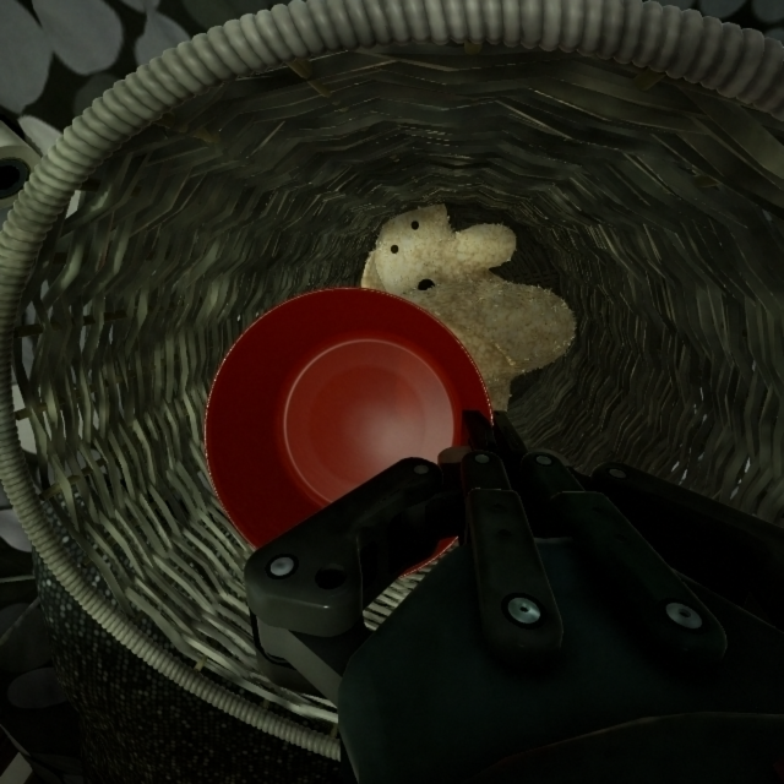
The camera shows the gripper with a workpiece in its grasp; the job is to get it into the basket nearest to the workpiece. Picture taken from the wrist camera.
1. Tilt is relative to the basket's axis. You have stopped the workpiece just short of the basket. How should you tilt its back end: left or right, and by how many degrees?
Right, 7°
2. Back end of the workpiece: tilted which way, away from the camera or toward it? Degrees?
Toward the camera, 23°
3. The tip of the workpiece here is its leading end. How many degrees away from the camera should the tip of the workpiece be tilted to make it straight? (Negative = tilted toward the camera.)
-23°
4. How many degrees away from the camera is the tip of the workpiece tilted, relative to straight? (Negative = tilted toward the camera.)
23°
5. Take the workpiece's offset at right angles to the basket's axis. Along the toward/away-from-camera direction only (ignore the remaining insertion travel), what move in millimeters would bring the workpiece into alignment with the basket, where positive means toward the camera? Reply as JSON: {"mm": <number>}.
{"mm": 4}
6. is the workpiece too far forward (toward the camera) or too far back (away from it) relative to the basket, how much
too far back, 4 mm
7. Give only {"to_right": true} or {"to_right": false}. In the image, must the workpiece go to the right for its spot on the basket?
{"to_right": true}
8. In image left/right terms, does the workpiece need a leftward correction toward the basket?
No
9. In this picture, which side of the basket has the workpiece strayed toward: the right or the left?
It has strayed toward the left.
